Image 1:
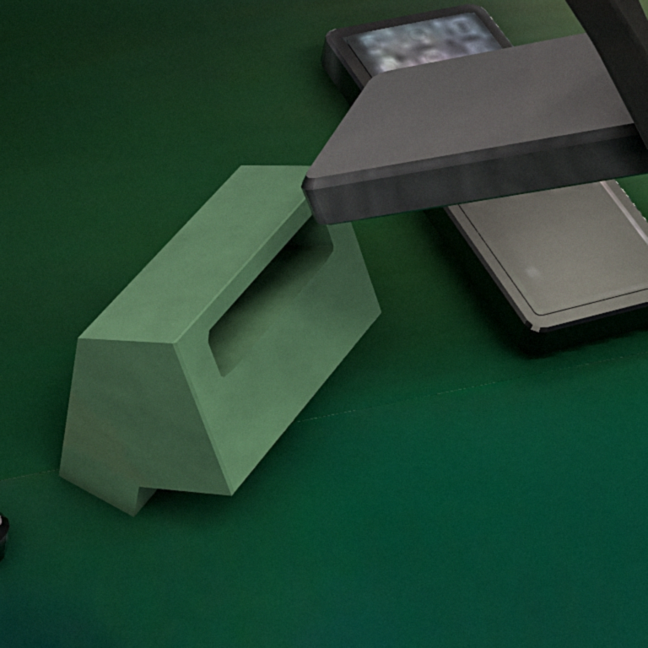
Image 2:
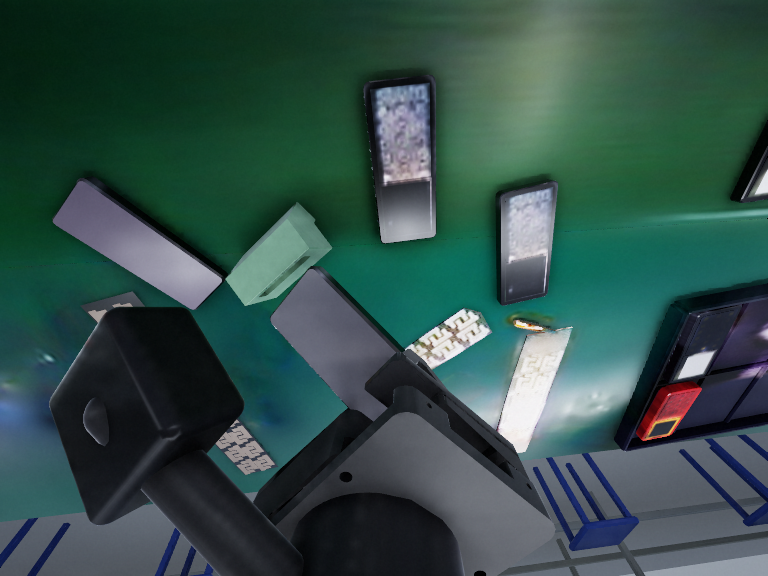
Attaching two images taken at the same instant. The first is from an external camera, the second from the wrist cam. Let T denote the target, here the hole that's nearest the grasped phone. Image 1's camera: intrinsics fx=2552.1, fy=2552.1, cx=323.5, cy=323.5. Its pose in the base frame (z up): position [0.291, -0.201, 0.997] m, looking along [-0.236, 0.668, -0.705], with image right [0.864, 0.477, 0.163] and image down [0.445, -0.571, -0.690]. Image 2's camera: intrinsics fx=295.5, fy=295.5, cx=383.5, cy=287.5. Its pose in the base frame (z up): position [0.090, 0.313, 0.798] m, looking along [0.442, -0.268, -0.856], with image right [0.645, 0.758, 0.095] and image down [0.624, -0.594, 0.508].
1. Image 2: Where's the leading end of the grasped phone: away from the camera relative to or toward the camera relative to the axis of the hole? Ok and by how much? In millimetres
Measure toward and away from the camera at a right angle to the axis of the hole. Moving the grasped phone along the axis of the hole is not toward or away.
Toward, 33.3 mm
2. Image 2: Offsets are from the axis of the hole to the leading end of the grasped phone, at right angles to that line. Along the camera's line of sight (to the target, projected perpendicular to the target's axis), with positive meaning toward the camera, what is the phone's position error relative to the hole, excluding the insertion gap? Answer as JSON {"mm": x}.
{"mm": 33.3}
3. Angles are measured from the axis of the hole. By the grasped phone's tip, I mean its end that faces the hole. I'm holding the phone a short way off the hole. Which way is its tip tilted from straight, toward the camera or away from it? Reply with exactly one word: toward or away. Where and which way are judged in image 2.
away
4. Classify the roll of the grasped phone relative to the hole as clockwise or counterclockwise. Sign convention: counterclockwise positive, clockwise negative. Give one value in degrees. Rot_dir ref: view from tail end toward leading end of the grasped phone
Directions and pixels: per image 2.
-1.2
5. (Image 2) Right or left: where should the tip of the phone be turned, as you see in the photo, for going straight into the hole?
right
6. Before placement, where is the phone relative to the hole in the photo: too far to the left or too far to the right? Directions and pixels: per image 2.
It's too far to the left.
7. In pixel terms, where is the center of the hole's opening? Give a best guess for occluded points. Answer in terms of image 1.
(272, 291)
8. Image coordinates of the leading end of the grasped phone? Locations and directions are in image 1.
(341, 148)
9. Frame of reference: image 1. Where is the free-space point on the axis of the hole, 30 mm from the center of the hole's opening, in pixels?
(381, 295)
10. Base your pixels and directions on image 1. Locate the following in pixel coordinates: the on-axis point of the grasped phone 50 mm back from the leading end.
(543, 112)
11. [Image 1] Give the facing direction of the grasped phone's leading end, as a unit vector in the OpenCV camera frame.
[-0.87, 0.12, 0.47]
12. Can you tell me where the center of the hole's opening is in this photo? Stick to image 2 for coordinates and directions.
(284, 277)
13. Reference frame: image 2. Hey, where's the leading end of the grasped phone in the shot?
(292, 291)
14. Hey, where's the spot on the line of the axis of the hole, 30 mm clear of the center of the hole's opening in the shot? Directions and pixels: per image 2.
(306, 306)
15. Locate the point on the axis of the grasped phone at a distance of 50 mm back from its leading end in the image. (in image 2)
(342, 343)
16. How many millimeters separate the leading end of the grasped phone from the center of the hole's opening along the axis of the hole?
20.8 mm
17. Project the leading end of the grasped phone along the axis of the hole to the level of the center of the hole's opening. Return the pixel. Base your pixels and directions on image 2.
(274, 267)
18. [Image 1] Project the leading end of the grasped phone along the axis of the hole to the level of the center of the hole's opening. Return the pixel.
(266, 148)
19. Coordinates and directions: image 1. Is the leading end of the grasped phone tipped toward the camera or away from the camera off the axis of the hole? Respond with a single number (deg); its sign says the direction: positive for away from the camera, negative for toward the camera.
-5.9
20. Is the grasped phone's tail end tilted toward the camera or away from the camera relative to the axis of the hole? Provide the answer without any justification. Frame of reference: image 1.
Away
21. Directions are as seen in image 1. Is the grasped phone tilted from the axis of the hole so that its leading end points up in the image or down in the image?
Down
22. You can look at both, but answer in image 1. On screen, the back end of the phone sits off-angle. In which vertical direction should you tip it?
Down
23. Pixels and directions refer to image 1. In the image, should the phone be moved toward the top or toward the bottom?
Bottom
